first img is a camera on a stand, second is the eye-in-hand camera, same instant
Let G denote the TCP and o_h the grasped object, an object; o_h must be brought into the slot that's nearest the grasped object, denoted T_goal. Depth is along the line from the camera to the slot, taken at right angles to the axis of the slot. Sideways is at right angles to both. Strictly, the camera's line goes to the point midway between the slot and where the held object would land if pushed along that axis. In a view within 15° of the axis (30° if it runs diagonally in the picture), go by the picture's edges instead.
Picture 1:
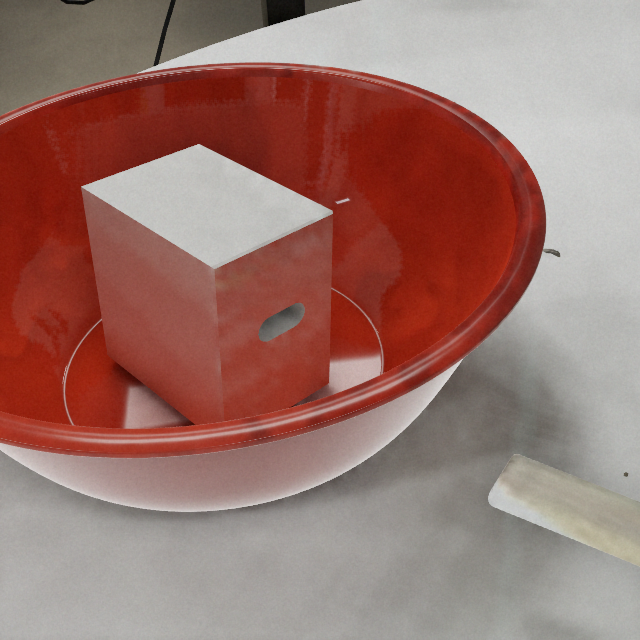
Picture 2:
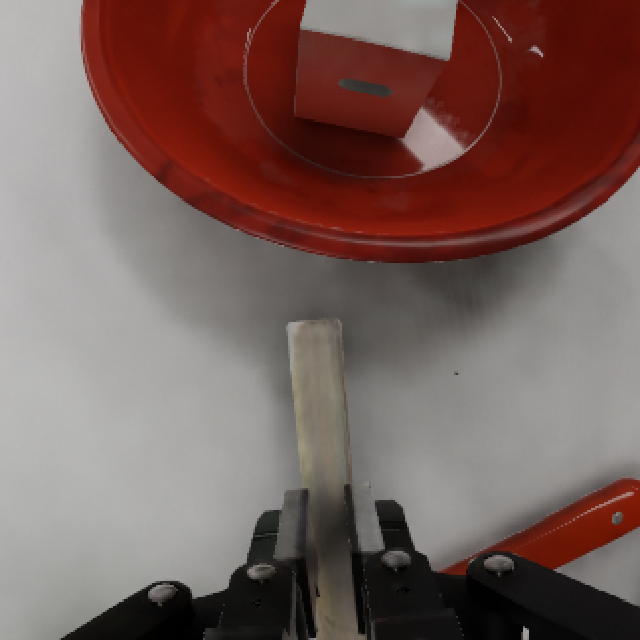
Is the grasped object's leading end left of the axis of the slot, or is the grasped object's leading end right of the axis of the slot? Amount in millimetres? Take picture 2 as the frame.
2.5 mm left
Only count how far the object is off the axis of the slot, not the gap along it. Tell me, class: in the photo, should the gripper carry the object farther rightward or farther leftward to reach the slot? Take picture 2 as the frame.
It should carry it farther rightward.
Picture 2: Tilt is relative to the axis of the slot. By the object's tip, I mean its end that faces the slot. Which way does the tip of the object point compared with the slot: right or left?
Left
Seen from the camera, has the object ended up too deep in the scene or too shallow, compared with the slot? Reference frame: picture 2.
Too deep
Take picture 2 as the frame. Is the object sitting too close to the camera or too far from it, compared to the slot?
Too far
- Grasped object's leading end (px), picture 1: (499, 477)
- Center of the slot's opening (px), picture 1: (282, 322)
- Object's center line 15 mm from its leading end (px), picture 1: (574, 507)
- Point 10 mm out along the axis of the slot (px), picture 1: (311, 340)
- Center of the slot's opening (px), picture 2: (365, 87)
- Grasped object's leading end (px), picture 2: (313, 320)
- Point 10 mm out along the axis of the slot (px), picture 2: (359, 118)
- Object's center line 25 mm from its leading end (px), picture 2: (322, 419)
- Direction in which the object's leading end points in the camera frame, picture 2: [-0.09, -1.00, -0.04]
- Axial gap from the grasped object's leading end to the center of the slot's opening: 65.7 mm
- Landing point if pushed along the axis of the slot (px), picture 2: (356, 89)
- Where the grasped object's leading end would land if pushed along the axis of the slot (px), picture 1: (274, 332)
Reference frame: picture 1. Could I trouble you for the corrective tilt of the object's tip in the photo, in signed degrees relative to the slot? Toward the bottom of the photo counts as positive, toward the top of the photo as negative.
-11°
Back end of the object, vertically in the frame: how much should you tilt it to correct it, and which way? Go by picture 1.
11°, down
